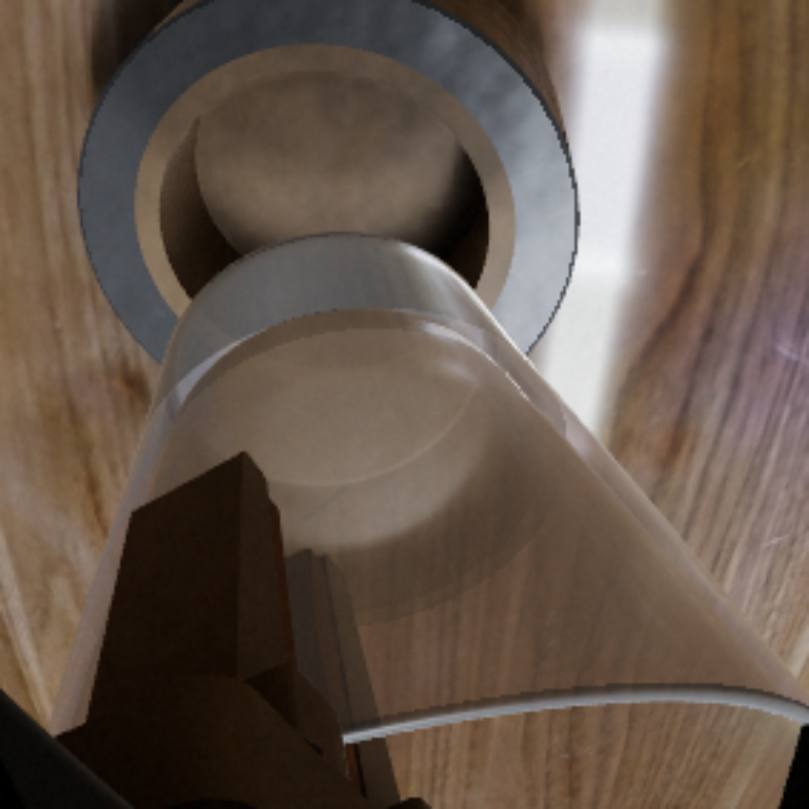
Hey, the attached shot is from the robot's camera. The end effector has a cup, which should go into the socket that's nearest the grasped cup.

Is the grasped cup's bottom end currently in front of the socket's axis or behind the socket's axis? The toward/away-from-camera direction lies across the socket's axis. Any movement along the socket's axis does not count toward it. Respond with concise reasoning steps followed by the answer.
Leading end at x=330, y=370, socket at x=321, y=230
Gap along the axis ≈ 40.0 mm
Pushed straight in, it lands at x=353, y=264
Its miss has a component of 25.2 px away from the viewer
Scale that way ≈ 4.13 px/mm
Offset = 25.2 / 4.13 = 6.1 mm
=> Behind
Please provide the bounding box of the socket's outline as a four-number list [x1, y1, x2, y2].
[159, 71, 489, 369]
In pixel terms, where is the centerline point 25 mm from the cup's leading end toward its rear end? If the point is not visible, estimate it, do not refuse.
x=348, y=462
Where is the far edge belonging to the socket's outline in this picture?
x=288, y=363
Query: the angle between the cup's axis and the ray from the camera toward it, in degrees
37
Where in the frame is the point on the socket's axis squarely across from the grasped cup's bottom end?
x=291, y=331
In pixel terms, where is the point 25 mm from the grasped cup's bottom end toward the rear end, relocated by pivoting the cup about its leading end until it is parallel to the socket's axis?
x=310, y=457
